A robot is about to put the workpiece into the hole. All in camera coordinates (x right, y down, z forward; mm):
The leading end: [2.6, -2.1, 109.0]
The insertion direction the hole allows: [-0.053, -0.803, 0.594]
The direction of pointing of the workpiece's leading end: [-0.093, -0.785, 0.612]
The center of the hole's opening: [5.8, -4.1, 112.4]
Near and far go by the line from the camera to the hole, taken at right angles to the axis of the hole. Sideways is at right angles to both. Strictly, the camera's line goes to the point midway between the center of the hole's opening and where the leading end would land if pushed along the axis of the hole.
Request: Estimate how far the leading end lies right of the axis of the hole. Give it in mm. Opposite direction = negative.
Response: -3.2

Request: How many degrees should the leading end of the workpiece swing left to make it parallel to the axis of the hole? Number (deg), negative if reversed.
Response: -2

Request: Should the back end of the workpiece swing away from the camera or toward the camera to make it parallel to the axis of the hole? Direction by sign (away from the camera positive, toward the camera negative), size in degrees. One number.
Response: 1

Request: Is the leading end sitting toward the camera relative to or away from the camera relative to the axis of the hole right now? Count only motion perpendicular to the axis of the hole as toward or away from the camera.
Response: toward
